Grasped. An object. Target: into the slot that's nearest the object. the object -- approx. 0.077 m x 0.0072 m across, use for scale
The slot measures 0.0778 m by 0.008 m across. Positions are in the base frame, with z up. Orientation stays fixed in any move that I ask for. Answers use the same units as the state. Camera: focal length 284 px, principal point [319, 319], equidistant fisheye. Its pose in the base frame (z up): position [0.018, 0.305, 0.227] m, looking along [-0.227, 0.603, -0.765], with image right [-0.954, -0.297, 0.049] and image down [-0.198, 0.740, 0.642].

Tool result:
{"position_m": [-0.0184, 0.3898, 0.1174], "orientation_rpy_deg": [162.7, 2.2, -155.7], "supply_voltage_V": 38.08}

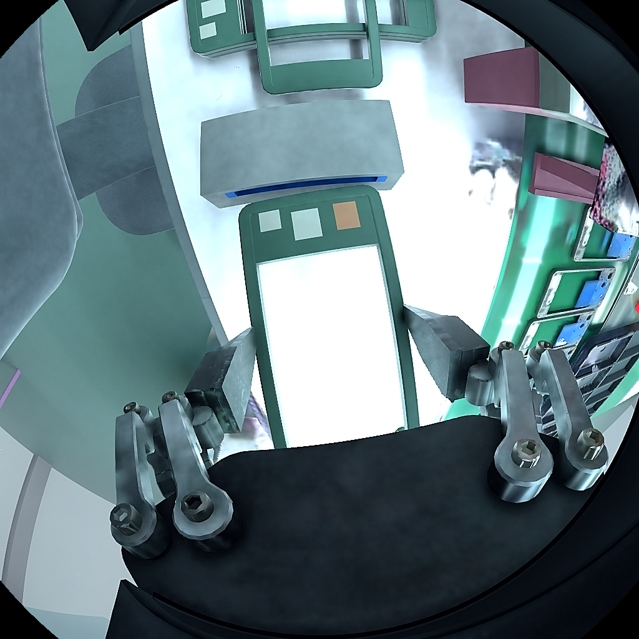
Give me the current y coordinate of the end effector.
0.3898
